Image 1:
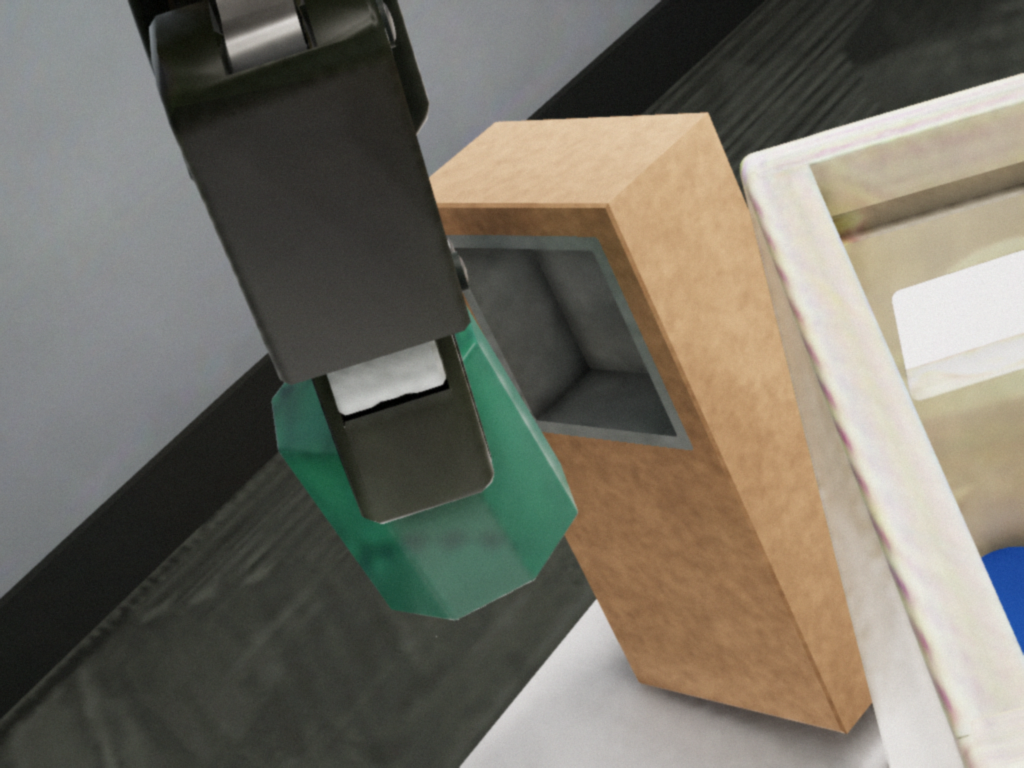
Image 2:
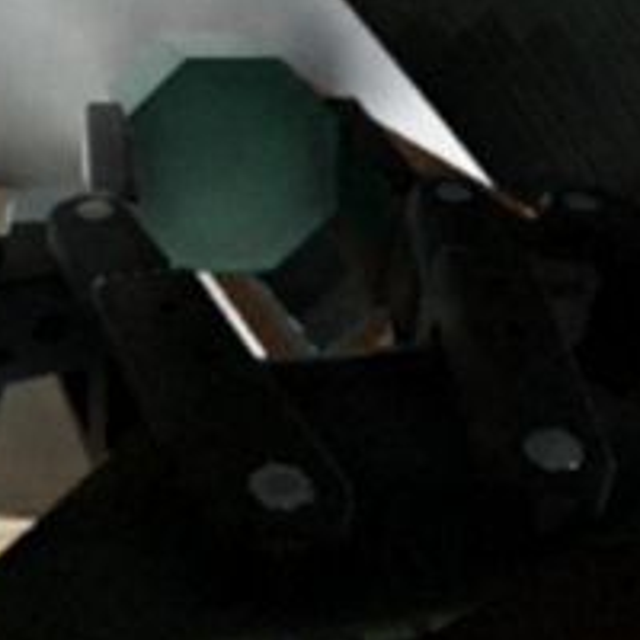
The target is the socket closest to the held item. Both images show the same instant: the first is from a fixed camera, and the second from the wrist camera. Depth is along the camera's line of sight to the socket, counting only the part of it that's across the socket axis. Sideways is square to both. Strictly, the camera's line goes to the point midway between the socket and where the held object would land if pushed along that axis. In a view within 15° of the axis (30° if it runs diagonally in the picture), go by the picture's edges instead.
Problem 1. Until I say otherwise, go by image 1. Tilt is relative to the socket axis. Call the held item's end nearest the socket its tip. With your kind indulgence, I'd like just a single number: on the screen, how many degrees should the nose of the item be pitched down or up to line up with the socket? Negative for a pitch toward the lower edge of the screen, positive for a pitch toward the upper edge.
-9°
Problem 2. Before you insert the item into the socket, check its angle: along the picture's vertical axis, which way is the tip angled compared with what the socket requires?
Up
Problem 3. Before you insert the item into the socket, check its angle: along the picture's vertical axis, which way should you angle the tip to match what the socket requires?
Down
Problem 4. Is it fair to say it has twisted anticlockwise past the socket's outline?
No
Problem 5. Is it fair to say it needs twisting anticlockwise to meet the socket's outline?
Yes
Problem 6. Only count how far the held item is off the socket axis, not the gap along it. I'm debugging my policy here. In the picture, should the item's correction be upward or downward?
Downward
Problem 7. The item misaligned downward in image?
No
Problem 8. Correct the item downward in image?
Yes
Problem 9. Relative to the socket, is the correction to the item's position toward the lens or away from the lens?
Away from the lens
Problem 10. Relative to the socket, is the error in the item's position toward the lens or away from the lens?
Toward the lens
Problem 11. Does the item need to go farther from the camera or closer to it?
Farther from the camera, by 10.7 mm.
